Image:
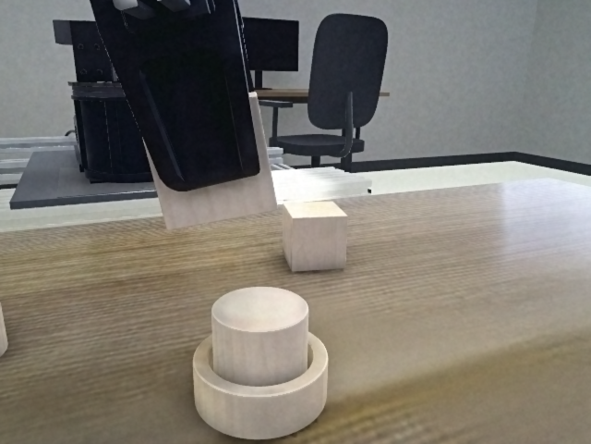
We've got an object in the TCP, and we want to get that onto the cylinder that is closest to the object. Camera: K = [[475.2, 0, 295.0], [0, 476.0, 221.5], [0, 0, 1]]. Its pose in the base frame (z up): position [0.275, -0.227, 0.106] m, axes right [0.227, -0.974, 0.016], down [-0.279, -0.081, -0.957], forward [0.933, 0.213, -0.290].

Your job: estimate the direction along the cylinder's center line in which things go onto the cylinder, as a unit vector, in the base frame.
[0.00, 0.00, -1.00]

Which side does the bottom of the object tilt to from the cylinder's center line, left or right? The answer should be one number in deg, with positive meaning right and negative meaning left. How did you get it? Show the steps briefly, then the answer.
Bottom at (225, 205)
10 mm back along its center line: (218, 172)
If it were straight, that would be at (224, 171)
The difference has a component of 6.4 px left
At about 3.57 px/mm, that's 6.4 / 3.57 = 1.8 mm
Its rear end leans asin(1.8 / 10) = 10° that way, so its bottom points right
Answer: 10

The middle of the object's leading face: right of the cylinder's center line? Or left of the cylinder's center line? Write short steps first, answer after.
Bottom at (225, 205), cylinder at (260, 305)
Gap along the axis ≈ 30.3 mm
Pushed straight on, it lands at (228, 300)
Its miss has a component of 32.0 px left
Scale that way ≈ 3.3 px/mm
Offset = 32.0 / 3.3 = 9.7 mm
Answer: left

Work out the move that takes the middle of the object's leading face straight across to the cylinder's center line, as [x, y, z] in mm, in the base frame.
[-0.7, -10.5, 0.0]

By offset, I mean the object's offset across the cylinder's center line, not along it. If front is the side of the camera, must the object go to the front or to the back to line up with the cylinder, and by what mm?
To the front, 4.1 mm.

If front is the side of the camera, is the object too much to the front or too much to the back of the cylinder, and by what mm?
Too much to the back, 4.1 mm.

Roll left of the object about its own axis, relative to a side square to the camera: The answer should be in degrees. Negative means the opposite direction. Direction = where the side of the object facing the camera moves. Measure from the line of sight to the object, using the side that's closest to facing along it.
6
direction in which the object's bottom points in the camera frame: [0.16, 0.94, 0.31]
